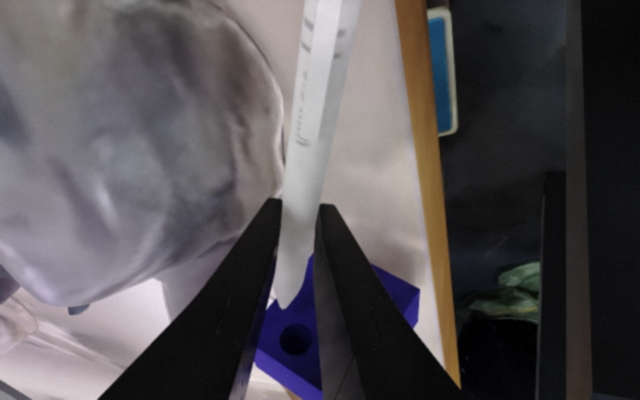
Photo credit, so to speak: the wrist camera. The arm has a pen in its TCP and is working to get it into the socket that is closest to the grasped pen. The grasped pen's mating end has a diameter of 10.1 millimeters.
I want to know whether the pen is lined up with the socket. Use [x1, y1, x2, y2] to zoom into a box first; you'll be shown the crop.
[230, 250, 360, 380]
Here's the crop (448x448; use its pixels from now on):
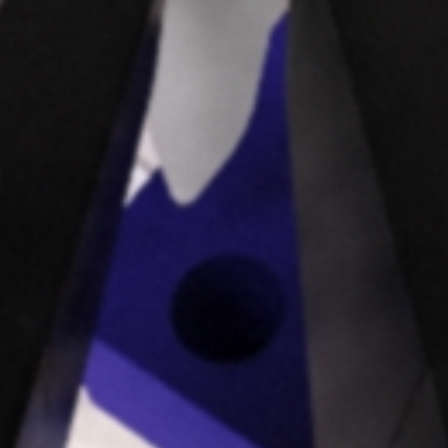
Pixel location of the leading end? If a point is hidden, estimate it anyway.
(181, 205)
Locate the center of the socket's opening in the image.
(227, 307)
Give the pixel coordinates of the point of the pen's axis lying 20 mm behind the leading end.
(197, 108)
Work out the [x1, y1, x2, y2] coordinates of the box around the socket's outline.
[170, 254, 285, 362]
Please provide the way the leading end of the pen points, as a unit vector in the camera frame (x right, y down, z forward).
[-0.13, 0.62, 0.78]
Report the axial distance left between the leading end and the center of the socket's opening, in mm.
8
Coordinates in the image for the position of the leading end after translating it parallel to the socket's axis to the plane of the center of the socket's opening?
(194, 242)
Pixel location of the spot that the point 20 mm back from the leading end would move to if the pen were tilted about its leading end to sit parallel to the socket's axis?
(147, 103)
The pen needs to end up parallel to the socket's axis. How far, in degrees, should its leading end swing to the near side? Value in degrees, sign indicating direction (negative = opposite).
+6
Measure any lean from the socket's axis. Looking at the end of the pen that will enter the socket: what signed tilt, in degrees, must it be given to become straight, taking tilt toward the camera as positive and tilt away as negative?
6°
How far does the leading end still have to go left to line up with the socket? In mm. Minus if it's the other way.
-1
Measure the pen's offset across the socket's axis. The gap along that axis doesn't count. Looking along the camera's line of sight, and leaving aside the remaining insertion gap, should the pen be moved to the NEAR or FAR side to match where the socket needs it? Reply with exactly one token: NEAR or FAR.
NEAR
